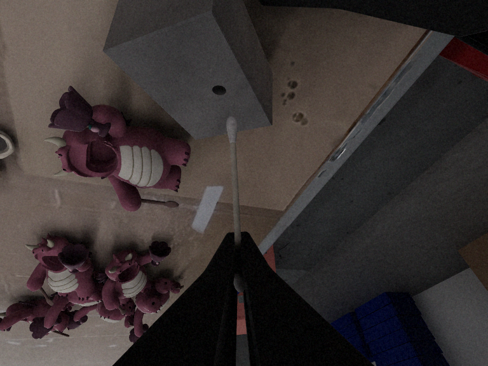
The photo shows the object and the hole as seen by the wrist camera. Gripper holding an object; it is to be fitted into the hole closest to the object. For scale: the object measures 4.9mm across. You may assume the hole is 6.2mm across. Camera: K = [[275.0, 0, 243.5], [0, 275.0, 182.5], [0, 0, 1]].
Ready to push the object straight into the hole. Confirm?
No. Tilt the object's tail end 6° to the left, pivoting on its leading end. Move the object 6 mm to the left and 4 mm nearer to the camera. Then guide it straight in.
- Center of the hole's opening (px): [219, 90]
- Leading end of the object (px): [231, 115]
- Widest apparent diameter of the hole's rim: 14 px
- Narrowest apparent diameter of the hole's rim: 10 px
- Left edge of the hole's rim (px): [212, 89]
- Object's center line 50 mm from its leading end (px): [237, 227]
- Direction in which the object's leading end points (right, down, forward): [-0.06, -0.93, 0.35]
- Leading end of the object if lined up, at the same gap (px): [217, 109]
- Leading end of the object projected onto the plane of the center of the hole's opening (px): [232, 97]
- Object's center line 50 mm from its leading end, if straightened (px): [223, 227]
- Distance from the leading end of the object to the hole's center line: 7 mm
